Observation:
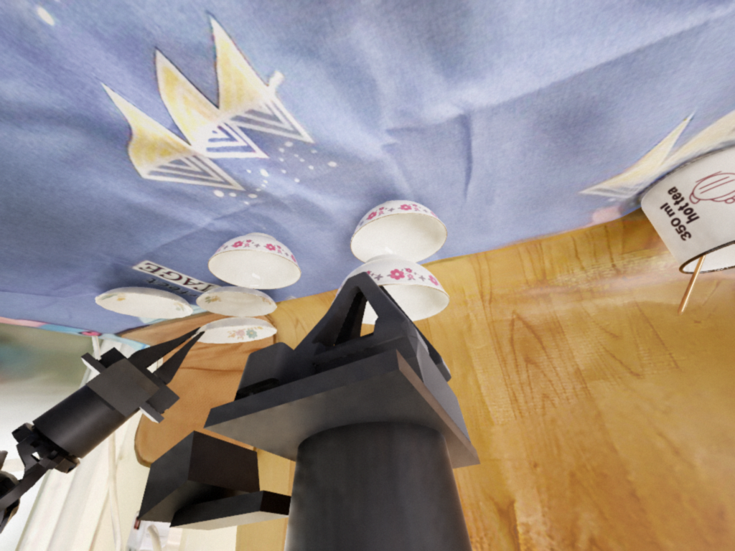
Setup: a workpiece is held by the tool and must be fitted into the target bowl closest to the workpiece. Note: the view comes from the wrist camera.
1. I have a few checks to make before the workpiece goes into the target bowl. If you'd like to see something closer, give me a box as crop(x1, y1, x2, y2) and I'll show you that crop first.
crop(280, 130, 510, 360)
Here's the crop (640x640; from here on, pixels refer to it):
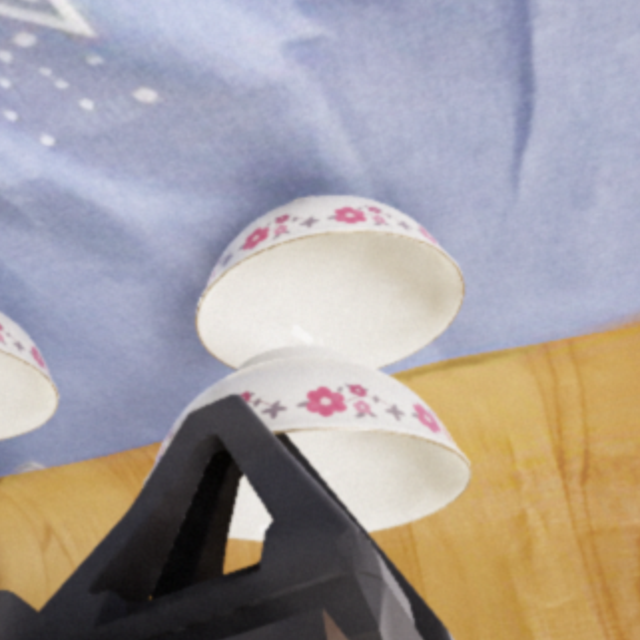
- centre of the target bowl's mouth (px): (328, 318)
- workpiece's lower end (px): (295, 377)
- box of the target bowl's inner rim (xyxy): [199, 234, 459, 378]
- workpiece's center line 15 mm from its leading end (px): (299, 422)
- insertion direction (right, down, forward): [-0.07, -0.90, 0.44]
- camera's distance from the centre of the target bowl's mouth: 24.9 cm
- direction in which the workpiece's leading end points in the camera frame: [-0.03, -0.89, 0.45]

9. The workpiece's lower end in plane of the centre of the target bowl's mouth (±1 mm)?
no
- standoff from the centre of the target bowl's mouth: 30.1 mm
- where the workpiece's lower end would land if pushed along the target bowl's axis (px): (286, 296)

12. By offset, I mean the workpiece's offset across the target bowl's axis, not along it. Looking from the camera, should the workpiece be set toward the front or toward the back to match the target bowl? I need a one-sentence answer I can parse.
It should be set toward the back.

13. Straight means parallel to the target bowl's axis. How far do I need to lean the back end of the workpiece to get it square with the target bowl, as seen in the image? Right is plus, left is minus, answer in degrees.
2°

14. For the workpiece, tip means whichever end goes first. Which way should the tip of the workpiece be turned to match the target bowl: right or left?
Left
